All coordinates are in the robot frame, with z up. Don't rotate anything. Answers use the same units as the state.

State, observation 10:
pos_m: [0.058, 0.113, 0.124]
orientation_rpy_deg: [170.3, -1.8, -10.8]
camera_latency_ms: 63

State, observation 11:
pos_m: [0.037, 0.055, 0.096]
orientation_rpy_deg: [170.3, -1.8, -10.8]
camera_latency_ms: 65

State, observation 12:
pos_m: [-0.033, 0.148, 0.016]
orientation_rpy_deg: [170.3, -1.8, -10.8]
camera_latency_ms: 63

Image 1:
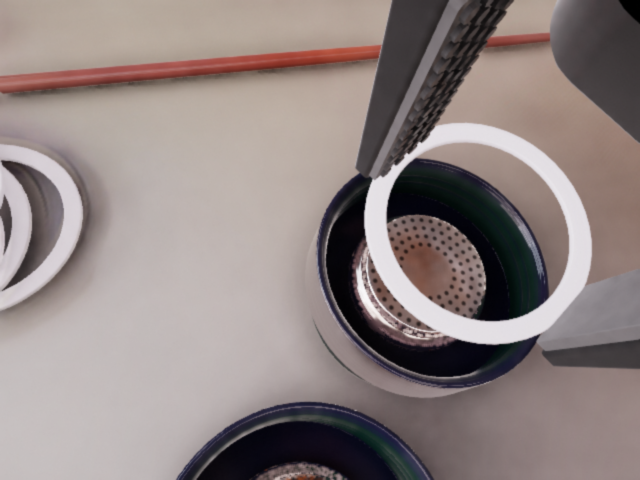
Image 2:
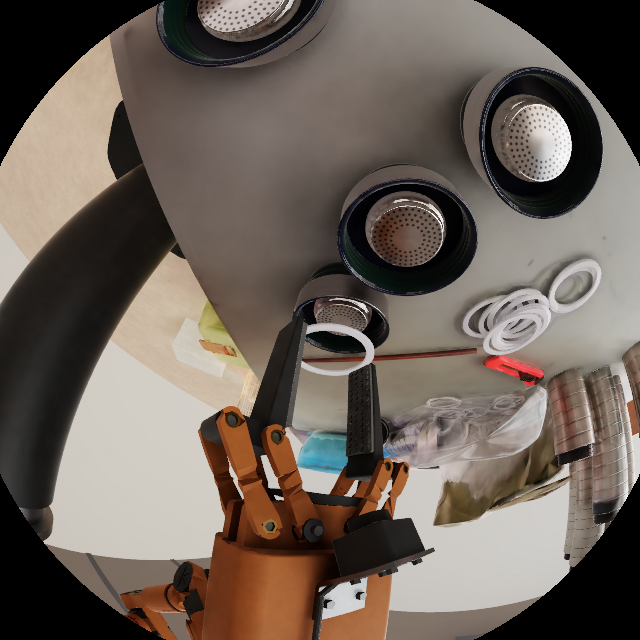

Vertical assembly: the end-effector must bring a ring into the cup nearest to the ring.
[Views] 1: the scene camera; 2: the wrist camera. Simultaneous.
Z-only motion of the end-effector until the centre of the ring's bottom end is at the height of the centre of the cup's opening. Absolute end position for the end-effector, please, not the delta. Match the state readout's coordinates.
[-0.033, 0.148, 0.000]
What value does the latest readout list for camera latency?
63 ms
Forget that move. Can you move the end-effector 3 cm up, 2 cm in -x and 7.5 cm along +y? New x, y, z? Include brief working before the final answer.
Now at [-0.033, 0.148, 0.016]
Move by [-0.020, 0.075, 0.030]
x: -0.033 - 0.020 = -0.053
y: 0.148 + 0.075 = 0.223
z: 0.016 + 0.030 = 0.046
Final answer: [-0.053, 0.223, 0.046]
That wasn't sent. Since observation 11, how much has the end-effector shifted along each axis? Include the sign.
[-0.070, 0.093, -0.080]
